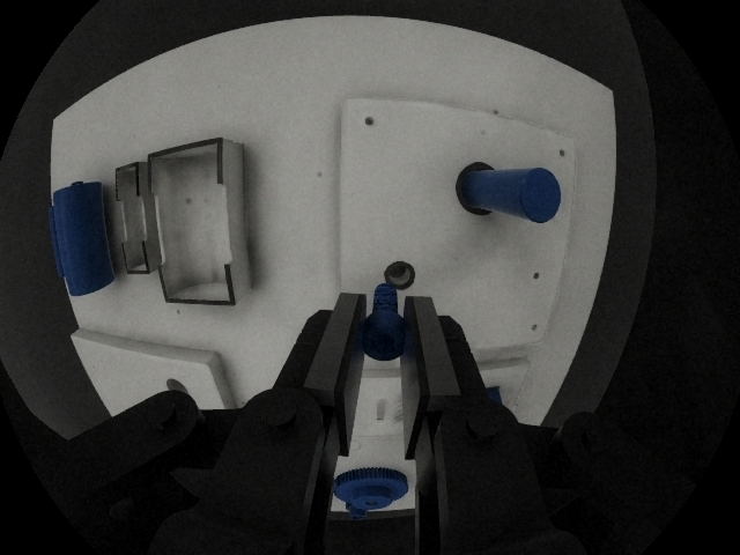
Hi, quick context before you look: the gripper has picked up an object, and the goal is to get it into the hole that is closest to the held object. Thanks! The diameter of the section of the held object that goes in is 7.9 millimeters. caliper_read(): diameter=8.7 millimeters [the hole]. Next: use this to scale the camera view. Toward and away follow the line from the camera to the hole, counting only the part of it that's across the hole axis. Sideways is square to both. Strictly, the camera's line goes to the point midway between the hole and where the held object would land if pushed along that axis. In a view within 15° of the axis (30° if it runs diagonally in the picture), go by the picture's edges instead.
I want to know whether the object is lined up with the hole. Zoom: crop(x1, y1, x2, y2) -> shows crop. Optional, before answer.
crop(330, 230, 450, 350)
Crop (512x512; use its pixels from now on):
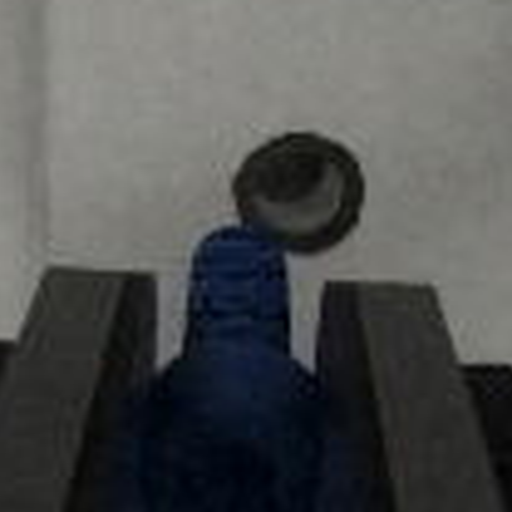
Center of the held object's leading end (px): (239, 267)
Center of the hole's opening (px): (300, 194)
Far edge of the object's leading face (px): (255, 307)
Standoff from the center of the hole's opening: 16.9 mm
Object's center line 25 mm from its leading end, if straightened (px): (279, 422)
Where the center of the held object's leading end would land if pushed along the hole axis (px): (221, 199)

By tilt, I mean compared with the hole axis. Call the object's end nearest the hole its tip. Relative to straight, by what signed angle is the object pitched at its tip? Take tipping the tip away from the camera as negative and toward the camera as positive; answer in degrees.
+4°

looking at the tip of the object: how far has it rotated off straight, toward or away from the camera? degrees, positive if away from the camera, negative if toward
-4°

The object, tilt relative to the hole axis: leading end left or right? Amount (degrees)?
Right, 8°

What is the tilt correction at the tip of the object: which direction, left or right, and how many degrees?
Left, 8°
